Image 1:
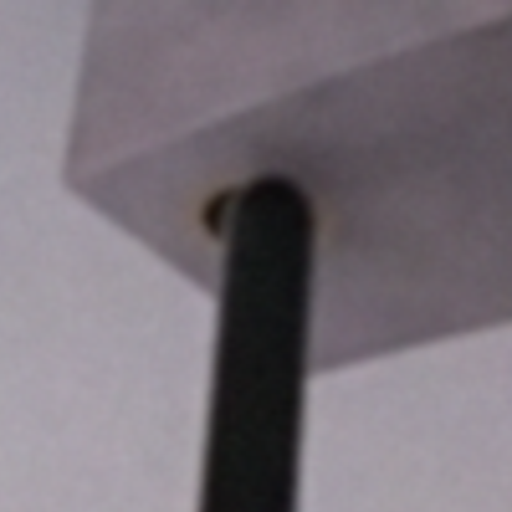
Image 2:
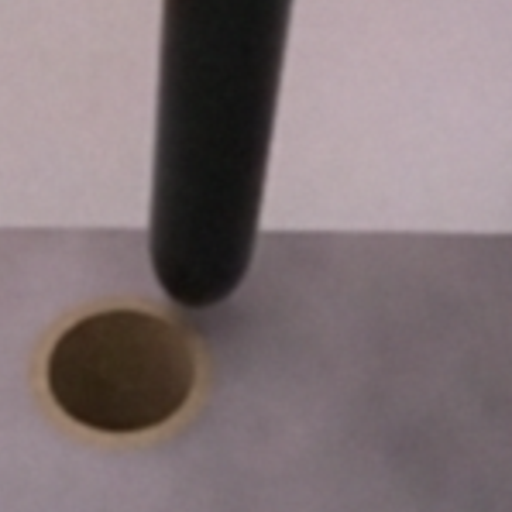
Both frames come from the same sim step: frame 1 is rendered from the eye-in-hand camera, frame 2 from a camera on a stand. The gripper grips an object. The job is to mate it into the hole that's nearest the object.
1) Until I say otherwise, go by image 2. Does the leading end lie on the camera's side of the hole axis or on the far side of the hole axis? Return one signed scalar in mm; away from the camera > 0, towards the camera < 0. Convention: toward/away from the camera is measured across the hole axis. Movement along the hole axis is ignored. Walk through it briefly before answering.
Image 2: leading end at (196, 296), hole at (121, 369)
Image 1: leading end at (274, 180), hole at (262, 220)
Let g be the gap along the axis, d the offset away from image 2's camera, and s the offset to the right in image 2
s ≈ 5.2 mm
In image 2 it looks 5.2 mm out along the axis: 0.55 g + 0.84 d - 0.04 s = 5.2
In image 1 it looks -3.8 mm out along the axis: 0.75 g - 0.53 d - 0.41 s = -3.8
Solving: g = 1.6 mm, d = 5.4 mm
Final answer: 5.4
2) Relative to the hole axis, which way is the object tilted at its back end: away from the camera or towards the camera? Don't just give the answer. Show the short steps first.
If it were straight, the object would be seen about 37° from end-on
It's seen about 39° from end-on
Its back end leans 39 - 37 = 2° away from the camera, so its leading end points towards the camera
Final answer: Away
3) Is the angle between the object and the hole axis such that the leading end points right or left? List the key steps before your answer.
Leading end at (196, 296)
20 mm back along its center line: (217, 92)
If it were straight, that would be at (208, 100)
The difference has a component of 8.6 px right
At about 16.43 px/mm, that's 8.6 / 16.43 = 0.5 mm
Its back end leans asin(0.5 / 20) = 1° that way, so its leading end points left
Final answer: Left
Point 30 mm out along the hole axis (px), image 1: (240, 480)
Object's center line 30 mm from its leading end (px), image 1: (253, 438)
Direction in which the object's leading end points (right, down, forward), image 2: [-0.11, 0.65, 0.76]
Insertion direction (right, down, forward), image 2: [-0.08, 0.62, 0.78]
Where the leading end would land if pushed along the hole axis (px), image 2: (195, 308)
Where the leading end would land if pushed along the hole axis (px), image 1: (275, 168)
